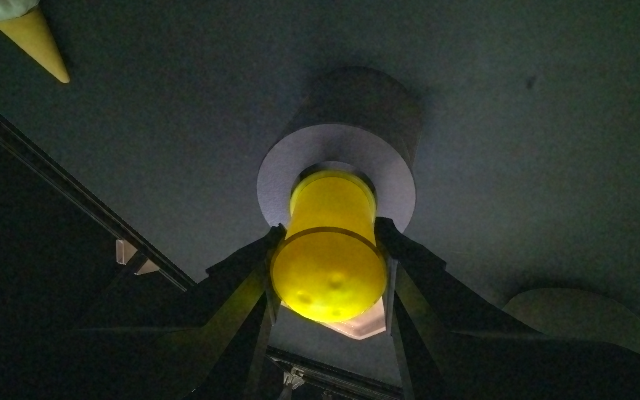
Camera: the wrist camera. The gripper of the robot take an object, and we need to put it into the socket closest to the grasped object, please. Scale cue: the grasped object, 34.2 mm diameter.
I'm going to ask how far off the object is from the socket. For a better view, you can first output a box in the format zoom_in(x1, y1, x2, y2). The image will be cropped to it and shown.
zoom_in(170, 30, 470, 330)
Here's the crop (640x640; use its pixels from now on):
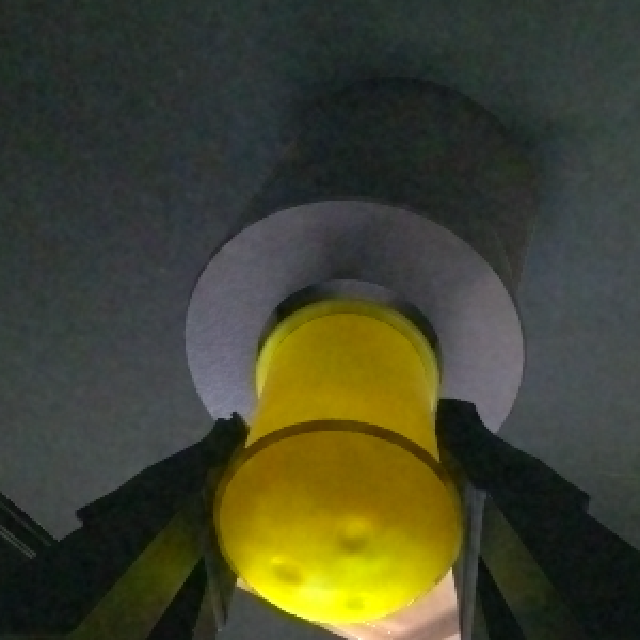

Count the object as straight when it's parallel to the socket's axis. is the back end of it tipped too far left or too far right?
right

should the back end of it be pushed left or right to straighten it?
left

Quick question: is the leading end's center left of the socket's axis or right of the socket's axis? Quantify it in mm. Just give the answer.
0 mm

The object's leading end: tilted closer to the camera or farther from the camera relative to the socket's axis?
farther

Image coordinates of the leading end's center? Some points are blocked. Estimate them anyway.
(346, 381)

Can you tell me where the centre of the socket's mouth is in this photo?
(348, 365)

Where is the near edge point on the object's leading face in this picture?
(362, 297)

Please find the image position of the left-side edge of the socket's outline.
(257, 346)

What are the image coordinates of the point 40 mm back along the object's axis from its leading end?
(337, 523)

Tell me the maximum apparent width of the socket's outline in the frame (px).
187 px

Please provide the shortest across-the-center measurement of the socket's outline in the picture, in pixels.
156 px

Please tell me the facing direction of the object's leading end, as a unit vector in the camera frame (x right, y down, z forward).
[0.07, -0.45, 0.89]

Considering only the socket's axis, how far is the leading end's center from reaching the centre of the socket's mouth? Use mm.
5 mm

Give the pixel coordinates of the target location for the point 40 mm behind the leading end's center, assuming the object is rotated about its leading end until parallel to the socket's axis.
(314, 543)

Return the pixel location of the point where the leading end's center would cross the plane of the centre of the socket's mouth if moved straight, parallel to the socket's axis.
(349, 366)

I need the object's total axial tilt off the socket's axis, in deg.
7°
